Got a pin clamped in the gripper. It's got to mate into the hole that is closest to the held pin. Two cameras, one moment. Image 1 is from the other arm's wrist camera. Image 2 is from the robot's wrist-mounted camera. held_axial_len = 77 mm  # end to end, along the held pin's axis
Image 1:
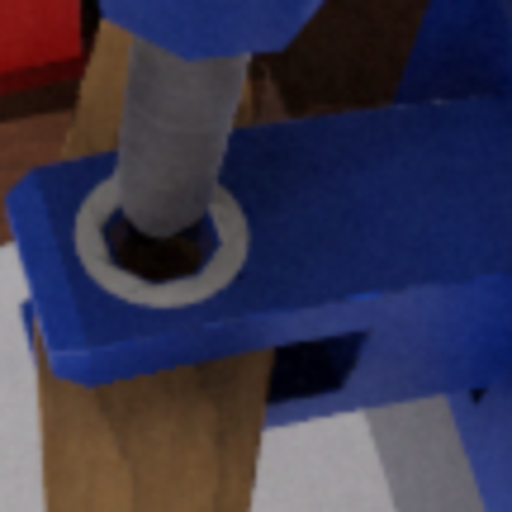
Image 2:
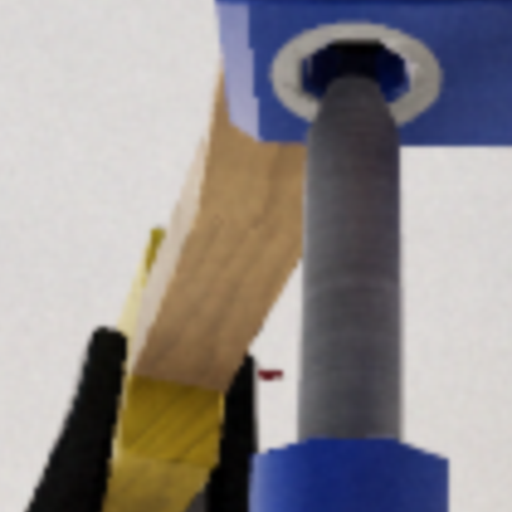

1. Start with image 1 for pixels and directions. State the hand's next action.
Swing the pin's tail end 3° away from the camera, pivoting on its leading end. Move the pin 1 mm toward the camera. Then push it straight in.
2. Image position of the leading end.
(158, 216)
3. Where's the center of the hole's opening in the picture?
(161, 233)
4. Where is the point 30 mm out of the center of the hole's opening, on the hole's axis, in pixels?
(187, 14)
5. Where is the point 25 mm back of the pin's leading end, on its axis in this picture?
(189, 53)
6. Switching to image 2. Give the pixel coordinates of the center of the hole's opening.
(355, 78)
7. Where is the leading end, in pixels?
(353, 88)
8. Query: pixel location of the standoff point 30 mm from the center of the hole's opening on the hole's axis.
(348, 388)
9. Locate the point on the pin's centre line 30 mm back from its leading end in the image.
(350, 415)
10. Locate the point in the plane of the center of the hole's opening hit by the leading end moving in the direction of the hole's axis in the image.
(354, 73)
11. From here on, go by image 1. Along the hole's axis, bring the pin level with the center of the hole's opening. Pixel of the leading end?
(157, 226)
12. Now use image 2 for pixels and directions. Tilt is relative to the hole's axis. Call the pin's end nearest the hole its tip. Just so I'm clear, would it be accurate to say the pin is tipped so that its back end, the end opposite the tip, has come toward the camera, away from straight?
No
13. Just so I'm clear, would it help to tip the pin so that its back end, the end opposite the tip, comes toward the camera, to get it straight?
Yes
